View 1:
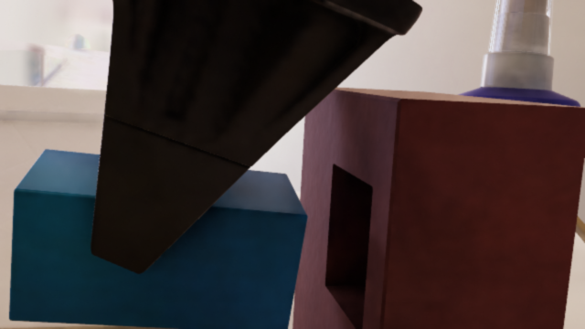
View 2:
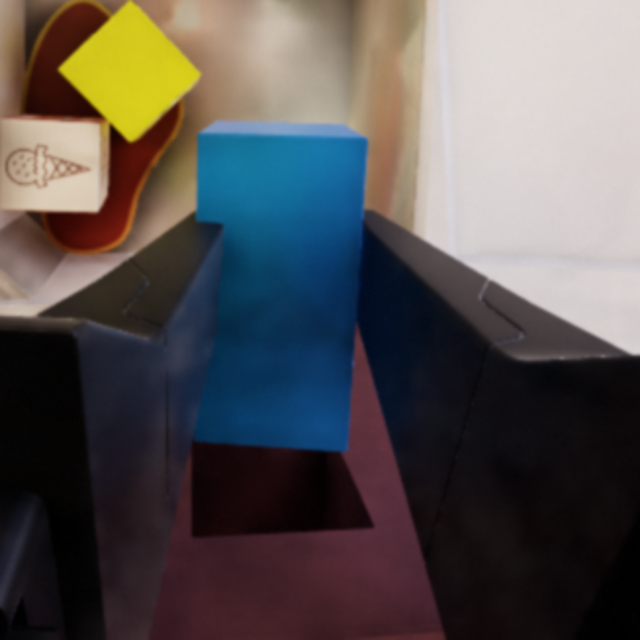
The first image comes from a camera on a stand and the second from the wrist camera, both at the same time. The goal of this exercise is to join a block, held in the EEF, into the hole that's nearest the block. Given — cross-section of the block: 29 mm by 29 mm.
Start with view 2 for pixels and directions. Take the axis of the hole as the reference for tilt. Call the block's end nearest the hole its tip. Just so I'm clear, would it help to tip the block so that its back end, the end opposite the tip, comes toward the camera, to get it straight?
No
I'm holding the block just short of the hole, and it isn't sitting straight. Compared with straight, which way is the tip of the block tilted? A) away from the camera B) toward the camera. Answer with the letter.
A
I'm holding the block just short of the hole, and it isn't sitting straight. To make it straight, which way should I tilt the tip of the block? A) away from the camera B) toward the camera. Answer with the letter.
B
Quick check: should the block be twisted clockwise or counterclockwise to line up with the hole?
counterclockwise
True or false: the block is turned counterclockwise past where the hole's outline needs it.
False
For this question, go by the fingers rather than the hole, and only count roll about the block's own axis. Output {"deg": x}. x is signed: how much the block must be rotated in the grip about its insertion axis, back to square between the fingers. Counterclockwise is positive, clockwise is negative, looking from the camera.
{"deg": 3}
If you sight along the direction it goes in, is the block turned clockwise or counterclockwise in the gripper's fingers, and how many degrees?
Clockwise, 3 degrees
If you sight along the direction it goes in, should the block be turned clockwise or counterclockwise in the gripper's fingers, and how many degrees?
Counterclockwise, 3 degrees
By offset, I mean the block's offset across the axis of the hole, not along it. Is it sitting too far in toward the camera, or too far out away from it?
Too far out away from it
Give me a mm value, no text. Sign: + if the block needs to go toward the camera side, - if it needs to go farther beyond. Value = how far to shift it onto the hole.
1.6
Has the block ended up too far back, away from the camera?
Yes
